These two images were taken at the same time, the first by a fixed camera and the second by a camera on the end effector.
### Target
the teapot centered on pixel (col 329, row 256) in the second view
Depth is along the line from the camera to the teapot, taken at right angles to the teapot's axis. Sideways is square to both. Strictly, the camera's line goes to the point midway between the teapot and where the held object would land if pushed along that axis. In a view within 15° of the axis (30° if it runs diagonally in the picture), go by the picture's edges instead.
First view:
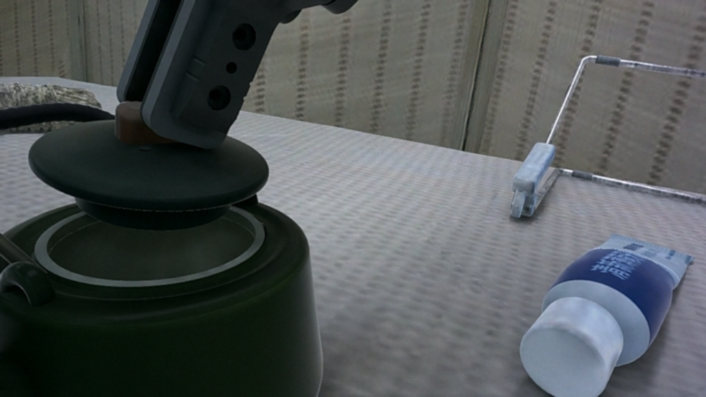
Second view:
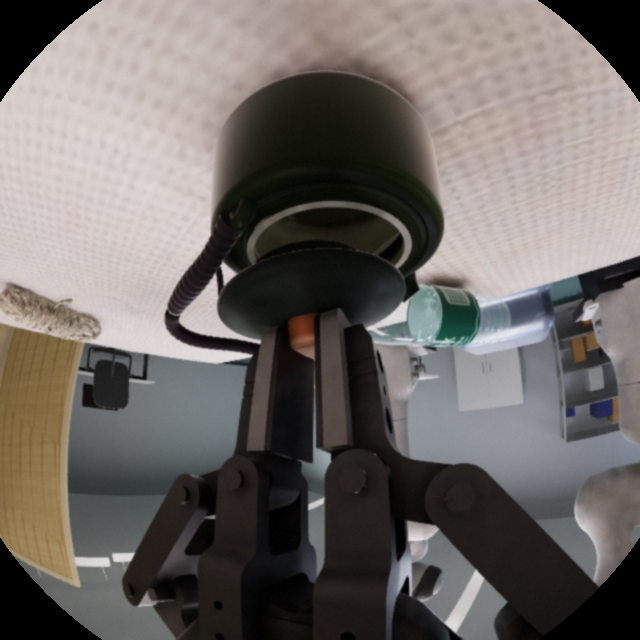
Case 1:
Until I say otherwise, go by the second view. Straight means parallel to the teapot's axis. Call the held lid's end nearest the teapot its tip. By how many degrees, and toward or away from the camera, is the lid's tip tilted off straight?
5 degrees, away from the camera.
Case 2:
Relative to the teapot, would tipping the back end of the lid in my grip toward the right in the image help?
No
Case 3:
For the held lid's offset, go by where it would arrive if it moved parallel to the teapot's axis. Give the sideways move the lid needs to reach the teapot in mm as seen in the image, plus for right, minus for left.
+7.7 mm
